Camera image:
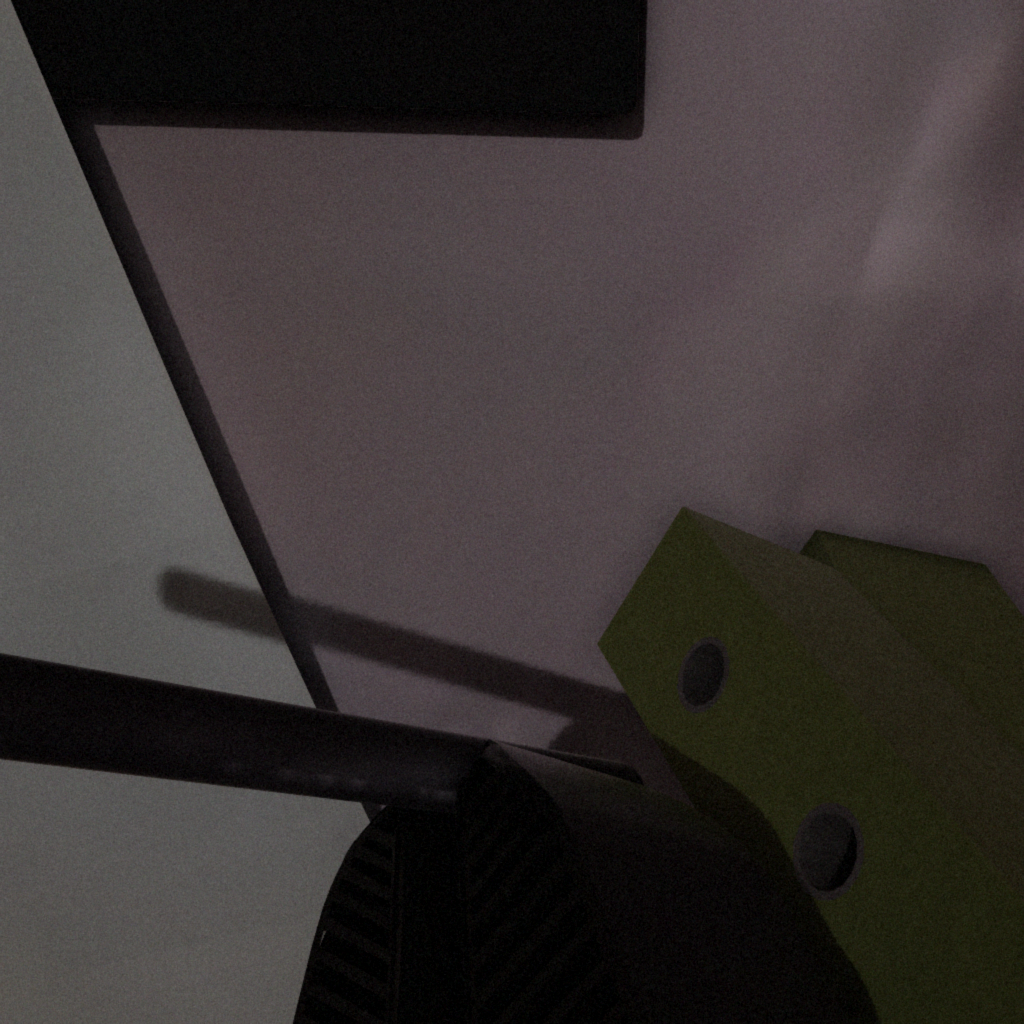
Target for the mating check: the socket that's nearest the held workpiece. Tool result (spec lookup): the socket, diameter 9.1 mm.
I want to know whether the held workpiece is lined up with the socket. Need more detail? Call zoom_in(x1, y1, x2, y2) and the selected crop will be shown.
zoom_in(530, 620, 880, 970)
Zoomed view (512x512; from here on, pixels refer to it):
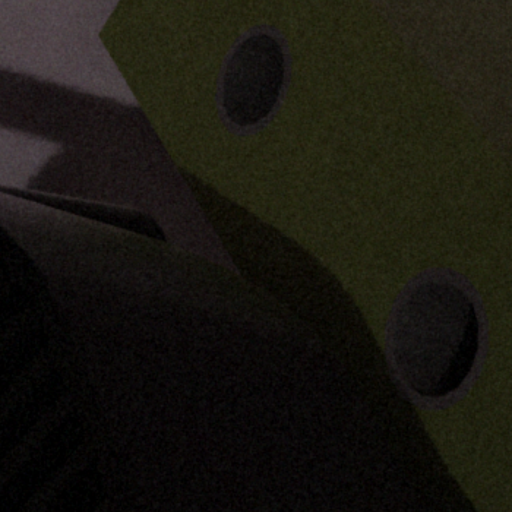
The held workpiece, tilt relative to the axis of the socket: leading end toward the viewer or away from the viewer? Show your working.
Leading end at [138, 260]
10 mm back along its center line: [47, 247]
If it were straight, that would be at [33, 233]
The difference has a component of 13.8 px toward the viewer
At about 7.09 px/mm, that's 13.8 / 7.09 = 1.9 mm
Its rear end leans asin(1.9 / 10) = 11° that way, so its leading end points away from the viewer
Answer: away
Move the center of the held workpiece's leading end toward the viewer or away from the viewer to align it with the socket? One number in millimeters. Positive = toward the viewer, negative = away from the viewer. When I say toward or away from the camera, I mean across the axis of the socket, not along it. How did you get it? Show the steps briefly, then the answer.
Leading end at [138, 260], socket at [434, 337]
Gap along the axis ≈ 24.0 mm
Pushed straight in, it lands at [362, 318]
Its miss has a component of 74.6 px away from the viewer
Scale that way ≈ 8.75 px/mm
Offset = 74.6 / 8.75 = 8.5 mm
Answer: +8.5
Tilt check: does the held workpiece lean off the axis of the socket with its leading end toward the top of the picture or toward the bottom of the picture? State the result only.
up
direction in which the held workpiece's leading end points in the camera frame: [0.74, 0.25, 0.62]
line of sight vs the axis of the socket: 45°
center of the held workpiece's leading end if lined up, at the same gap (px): [203, 278]
